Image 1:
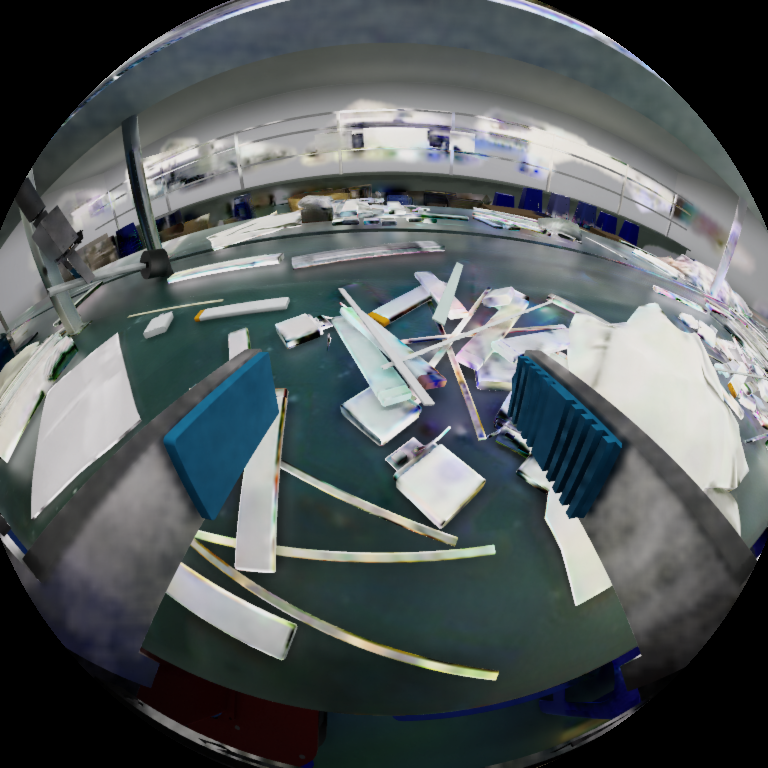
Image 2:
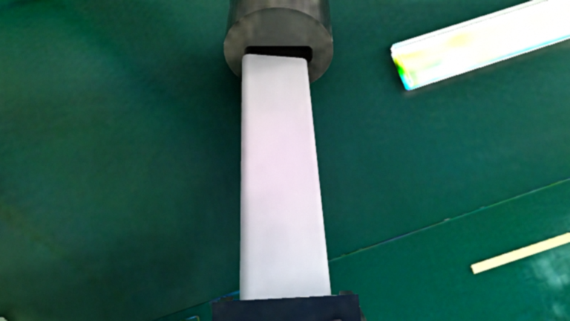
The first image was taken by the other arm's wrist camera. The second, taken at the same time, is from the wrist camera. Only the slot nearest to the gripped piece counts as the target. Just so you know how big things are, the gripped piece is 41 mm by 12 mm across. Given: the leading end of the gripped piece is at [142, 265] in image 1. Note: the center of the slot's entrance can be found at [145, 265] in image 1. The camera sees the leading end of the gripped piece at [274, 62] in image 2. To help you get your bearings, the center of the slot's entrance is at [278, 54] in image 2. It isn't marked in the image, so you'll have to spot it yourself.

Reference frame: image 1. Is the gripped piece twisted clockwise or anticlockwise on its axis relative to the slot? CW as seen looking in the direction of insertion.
Clockwise
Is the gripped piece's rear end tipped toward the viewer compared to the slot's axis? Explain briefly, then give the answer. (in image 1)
If it were straight, the gripped piece would be seen about 65° from end-on
It's seen about 62° from end-on
Its rear end leans 65 - 62 = 3° toward the viewer, so its leading end points away from the viewer
So: Yes
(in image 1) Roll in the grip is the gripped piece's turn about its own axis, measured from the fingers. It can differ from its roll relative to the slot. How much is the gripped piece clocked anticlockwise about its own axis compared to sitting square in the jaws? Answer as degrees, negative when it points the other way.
-10
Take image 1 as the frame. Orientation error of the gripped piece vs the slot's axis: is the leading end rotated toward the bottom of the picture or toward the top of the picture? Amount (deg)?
1° up
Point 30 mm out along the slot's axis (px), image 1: [134, 267]
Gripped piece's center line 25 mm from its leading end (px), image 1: [133, 267]
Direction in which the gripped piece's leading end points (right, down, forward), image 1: [0.26, -0.42, 0.87]
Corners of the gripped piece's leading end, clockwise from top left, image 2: [242, 53], [308, 58], [304, 71], [241, 67]
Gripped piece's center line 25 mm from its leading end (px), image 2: [276, 93]
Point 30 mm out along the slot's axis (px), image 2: [277, 90]
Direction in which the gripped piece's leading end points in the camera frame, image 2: [-0.05, -0.87, 0.49]
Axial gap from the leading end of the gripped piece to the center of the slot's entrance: 7.5 mm
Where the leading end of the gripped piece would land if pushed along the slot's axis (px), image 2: [274, 54]
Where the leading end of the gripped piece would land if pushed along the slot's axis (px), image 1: [144, 265]
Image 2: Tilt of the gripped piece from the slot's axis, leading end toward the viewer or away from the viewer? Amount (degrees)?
1° toward
